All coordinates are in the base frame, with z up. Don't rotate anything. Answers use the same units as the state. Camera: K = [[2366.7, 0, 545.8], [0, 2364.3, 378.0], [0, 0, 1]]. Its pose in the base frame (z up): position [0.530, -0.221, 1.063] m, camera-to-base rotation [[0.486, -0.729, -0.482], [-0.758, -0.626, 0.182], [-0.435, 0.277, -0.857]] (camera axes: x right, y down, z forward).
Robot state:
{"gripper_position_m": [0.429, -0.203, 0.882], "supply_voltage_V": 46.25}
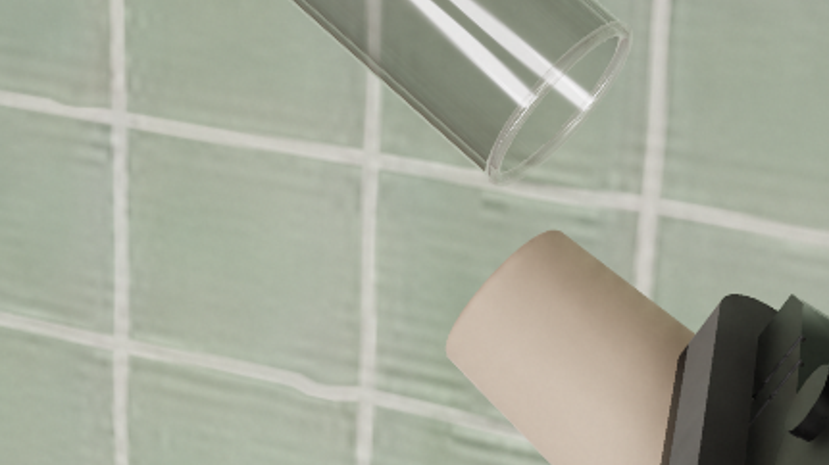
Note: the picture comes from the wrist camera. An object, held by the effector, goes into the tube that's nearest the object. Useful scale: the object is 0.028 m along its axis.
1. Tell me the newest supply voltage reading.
46.25 V
